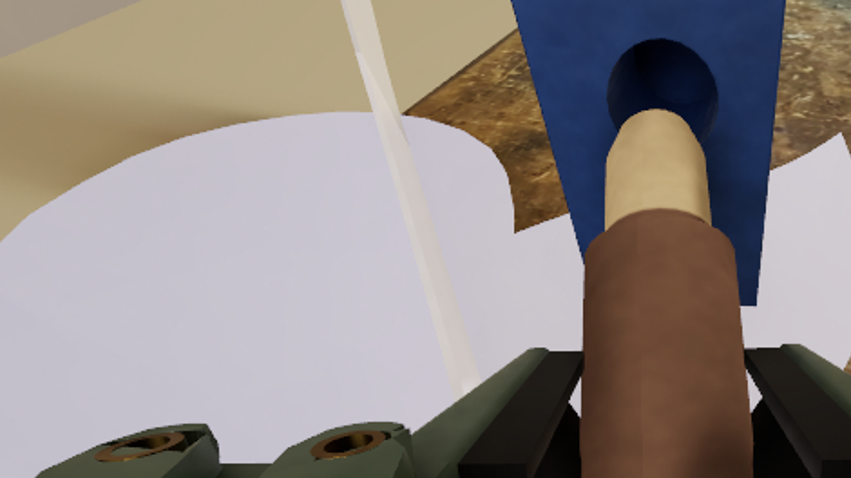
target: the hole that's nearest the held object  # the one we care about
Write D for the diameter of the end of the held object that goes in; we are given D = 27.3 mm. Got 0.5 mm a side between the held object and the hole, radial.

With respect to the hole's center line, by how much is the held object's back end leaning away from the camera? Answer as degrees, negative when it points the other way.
14

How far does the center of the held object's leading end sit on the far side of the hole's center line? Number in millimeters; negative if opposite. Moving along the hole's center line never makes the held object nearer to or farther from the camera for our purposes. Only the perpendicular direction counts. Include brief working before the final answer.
Leading end at [654, 136], hole at [661, 104]
Gap along the axis ≈ 8.5 mm
Pushed straight in, it lands at [660, 119]
Its miss has a component of 13.8 px away from the camera
Scale that way ≈ 4.0 px/mm
Offset = 13.8 / 4.0 = 3.4 mm
Answer: 3.4

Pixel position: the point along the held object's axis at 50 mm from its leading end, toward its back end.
[661, 323]

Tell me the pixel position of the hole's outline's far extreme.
[643, 154]

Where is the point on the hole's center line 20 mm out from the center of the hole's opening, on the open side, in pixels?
[646, 146]

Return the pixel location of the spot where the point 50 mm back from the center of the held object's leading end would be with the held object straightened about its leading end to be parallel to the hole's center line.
[604, 271]
